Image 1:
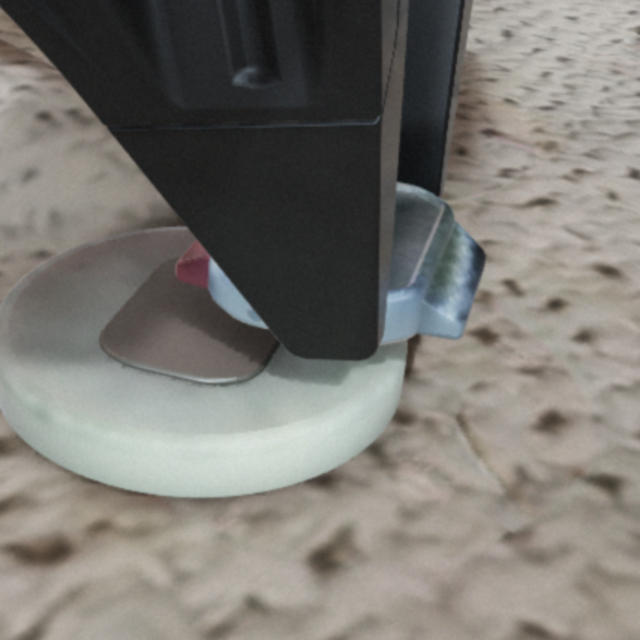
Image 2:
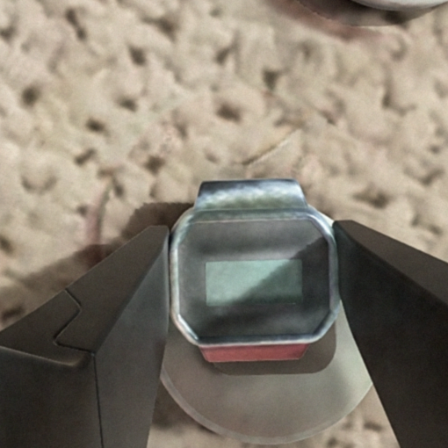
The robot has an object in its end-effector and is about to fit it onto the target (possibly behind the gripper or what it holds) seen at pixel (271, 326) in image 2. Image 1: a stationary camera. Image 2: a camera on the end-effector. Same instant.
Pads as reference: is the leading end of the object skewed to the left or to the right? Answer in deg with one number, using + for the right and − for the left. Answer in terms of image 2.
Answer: 0
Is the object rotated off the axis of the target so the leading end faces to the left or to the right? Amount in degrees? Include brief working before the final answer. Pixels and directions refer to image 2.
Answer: Leading end at [250, 266]
10 mm back along its center line: [255, 284]
If it were straight, that would be at [255, 283]
The difference has a component of 0.3 px to the right
At about 5.13 px/mm, that's 0.3 / 5.13 = 0.1 mm
Its rear end leans asin(0.1 / 10) = 1° that way, so its leading end points to the left
Answer: 1 degree left
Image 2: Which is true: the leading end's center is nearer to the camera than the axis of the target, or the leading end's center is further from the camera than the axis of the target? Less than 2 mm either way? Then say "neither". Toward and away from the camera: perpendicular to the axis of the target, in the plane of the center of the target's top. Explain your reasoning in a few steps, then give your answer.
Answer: Image 2: leading end at [250, 266], target at [271, 326]
Image 1: leading end at [335, 274], target at [208, 311]
Let g be the gap along the axis, d the offset away from image 2's camera, and s the offset to the right in image 2
s ≈ -0.8 mm
In image 2 it looks -12.3 mm out along the axis: 0.43 g + 0.9 d + 0.01 s = -12.3
In image 1 it looks 5.4 mm out along the axis: 0.85 g + 0.06 d - 0.53 s = 5.4
Solving: g = 7.1 mm, d = -17.0 mm
Answer: Nearer
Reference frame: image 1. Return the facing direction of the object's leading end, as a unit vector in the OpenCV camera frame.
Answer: [-0.09, 0.84, 0.53]
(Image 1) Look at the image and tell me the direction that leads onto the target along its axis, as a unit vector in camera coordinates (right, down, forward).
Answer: [-0.10, 0.84, 0.53]
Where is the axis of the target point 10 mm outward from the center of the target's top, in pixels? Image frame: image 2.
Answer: [277, 348]
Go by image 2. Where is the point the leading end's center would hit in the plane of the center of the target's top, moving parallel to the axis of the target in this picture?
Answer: [247, 256]
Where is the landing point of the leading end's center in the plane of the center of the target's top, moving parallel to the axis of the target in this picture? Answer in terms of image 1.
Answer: [331, 318]
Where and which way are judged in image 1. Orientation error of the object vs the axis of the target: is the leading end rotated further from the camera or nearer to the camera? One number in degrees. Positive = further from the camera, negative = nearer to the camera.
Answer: 0
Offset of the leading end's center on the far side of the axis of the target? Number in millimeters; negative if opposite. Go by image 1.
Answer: 0.2
